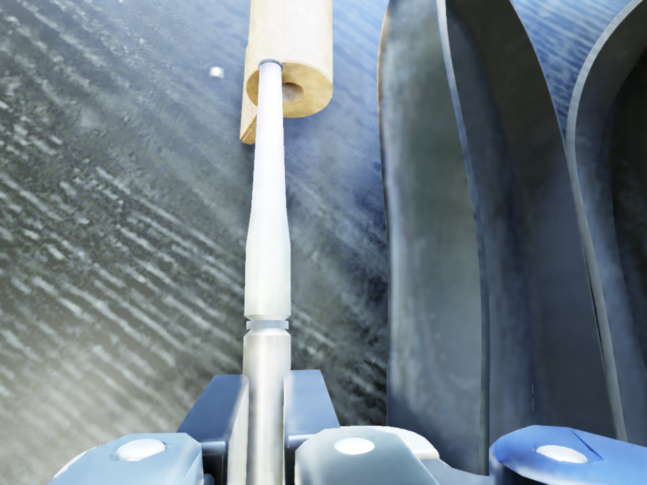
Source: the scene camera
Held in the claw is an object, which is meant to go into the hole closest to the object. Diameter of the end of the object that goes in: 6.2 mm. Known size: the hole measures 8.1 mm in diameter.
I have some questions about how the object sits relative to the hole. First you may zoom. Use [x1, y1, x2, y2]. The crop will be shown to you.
[140, 0, 360, 220]
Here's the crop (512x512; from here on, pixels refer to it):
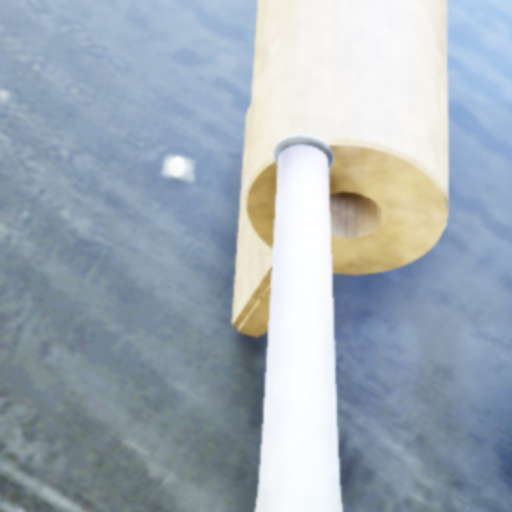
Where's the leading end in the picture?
x=303, y=152
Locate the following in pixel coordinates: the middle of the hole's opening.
x=347, y=215
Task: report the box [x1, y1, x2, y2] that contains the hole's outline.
[311, 192, 383, 238]
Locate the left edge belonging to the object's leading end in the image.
x=272, y=150
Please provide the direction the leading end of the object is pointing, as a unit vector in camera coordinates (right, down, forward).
[-0.02, -0.97, 0.24]
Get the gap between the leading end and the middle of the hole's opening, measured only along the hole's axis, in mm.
1.2 mm
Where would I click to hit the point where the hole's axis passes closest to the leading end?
x=347, y=225
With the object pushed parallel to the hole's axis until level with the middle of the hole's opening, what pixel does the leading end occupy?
x=303, y=142
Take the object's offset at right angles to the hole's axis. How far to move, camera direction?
11.1 mm away from the camera.
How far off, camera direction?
11.1 mm too close to the camera.
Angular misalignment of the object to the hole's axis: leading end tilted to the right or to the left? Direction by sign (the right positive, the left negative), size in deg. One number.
-1
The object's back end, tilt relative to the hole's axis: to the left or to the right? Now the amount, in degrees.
Right, 1°
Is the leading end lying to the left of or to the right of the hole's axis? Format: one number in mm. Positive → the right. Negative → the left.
-4.9
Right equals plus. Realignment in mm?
4.9 mm
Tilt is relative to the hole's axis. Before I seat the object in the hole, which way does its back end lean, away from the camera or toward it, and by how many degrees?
Away from the camera, by 4 degrees.
